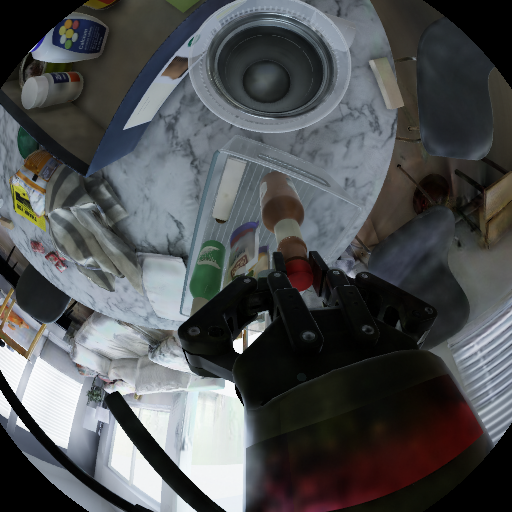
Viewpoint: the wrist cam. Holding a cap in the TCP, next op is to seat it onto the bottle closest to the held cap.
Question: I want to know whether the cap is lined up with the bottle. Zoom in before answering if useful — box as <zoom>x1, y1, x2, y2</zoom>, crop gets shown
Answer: <zoom>240, 200, 340, 300</zoom>
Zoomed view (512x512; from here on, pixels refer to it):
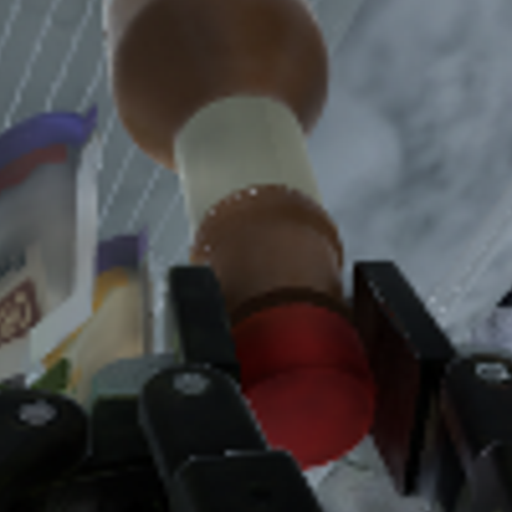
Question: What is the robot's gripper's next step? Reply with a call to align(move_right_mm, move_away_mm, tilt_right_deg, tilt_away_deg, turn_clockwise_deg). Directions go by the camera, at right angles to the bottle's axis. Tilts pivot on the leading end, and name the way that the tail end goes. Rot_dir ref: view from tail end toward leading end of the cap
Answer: align(0.3, -1.9, 0, -1, 0)
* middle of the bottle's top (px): (284,342)
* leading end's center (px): (286,363)
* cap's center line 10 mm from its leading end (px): (295,410)
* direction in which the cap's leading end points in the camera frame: [0.00, -0.65, 0.76]
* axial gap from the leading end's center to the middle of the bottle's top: 2.9 mm
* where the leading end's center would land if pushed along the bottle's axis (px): (283,350)
